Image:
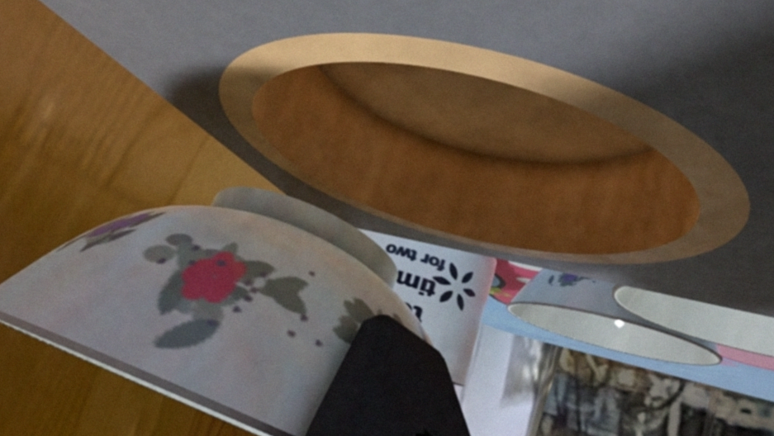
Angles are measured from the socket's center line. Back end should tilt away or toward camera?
away

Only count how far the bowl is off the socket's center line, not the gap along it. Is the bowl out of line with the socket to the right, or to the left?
left

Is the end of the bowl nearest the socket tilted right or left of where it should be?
right

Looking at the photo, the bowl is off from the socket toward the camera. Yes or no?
No

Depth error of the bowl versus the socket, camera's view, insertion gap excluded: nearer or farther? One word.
farther

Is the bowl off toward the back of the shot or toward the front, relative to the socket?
Toward the back
